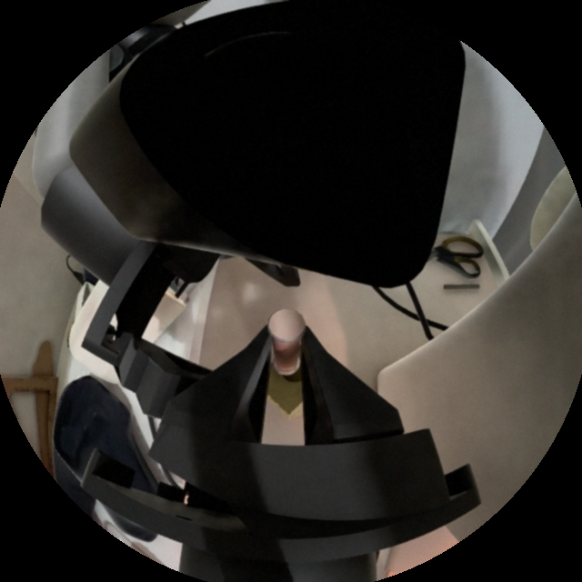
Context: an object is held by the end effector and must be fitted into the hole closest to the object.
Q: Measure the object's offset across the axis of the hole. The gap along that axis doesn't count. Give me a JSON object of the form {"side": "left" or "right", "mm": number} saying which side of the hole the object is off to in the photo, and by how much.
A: {"side": "left", "mm": 6.0}
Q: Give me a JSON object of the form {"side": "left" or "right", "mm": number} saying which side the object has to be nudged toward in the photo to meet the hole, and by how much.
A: {"side": "right", "mm": 6.0}
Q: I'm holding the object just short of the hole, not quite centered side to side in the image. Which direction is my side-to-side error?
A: Leftward.
